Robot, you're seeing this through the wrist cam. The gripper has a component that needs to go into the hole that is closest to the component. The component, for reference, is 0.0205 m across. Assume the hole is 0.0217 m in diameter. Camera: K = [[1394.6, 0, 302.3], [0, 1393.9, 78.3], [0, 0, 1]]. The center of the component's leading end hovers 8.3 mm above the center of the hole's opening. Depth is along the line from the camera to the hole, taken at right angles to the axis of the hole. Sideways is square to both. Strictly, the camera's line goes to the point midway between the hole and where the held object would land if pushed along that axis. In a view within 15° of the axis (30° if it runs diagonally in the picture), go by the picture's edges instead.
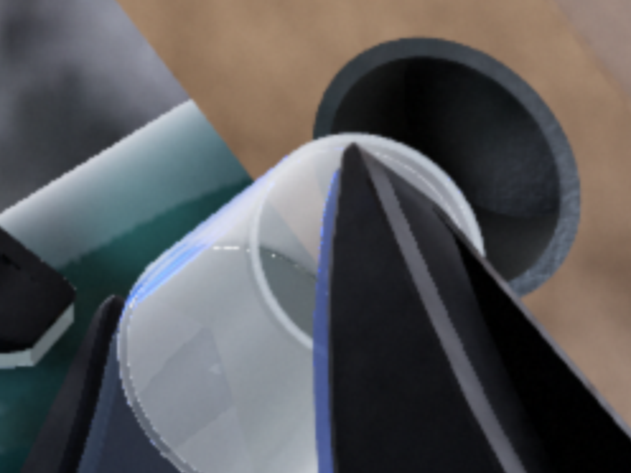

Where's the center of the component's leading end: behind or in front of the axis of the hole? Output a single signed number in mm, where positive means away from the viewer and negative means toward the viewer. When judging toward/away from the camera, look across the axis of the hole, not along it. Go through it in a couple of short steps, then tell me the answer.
Leading end at x=364, y=253, hole at x=440, y=176
Gap along the axis ≈ 8.3 mm
Pushed straight in, it lands at x=407, y=211
Its miss has a component of 47.8 px away from the viewer
Scale that way ≈ 9.29 px/mm
Offset = 47.8 / 9.29 = 5.1 mm
Answer: 5.1

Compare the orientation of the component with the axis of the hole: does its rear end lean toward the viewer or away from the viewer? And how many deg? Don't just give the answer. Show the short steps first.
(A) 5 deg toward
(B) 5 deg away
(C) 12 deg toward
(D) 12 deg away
Leading end at x=364, y=253
20 mm back along its center line: x=269, y=346
If it were straight, that would be at x=235, y=375
The difference has a component of 40.6 px toward the viewer
At about 9.94 px/mm, that's 40.6 / 9.94 = 4.1 mm
Its rear end leans asin(4.1 / 20) = 12° that way, so its leading end points away from the viewer
Answer: C

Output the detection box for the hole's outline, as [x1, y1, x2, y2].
[329, 56, 559, 289]

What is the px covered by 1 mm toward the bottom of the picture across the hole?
11.7

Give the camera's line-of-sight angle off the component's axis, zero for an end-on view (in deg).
28

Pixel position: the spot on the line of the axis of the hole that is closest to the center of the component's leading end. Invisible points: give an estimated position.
x=397, y=216
